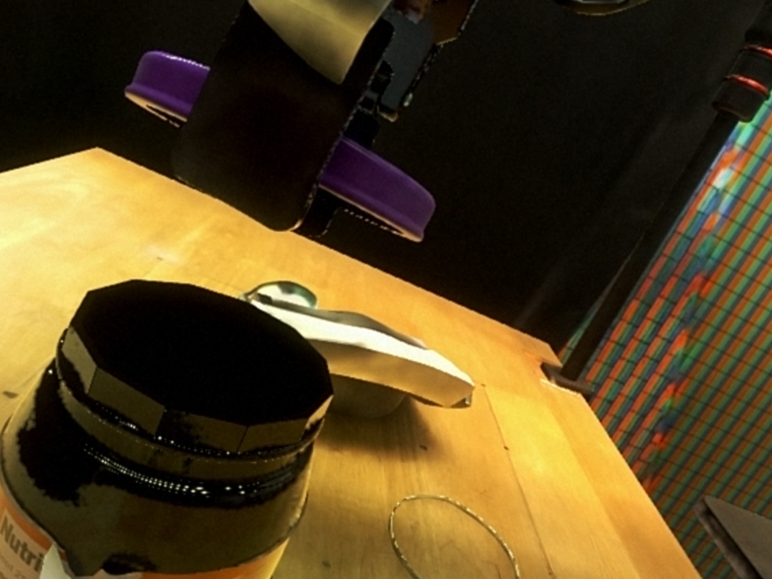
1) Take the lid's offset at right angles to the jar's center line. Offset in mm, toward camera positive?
-2.8 mm
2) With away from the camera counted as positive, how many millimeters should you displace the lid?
-2.8 mm
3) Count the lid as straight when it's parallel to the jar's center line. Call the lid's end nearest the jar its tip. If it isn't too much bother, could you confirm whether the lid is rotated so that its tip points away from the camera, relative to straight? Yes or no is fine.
No
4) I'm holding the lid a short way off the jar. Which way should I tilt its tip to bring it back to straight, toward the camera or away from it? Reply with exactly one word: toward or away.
away
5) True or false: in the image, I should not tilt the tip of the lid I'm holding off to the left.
True
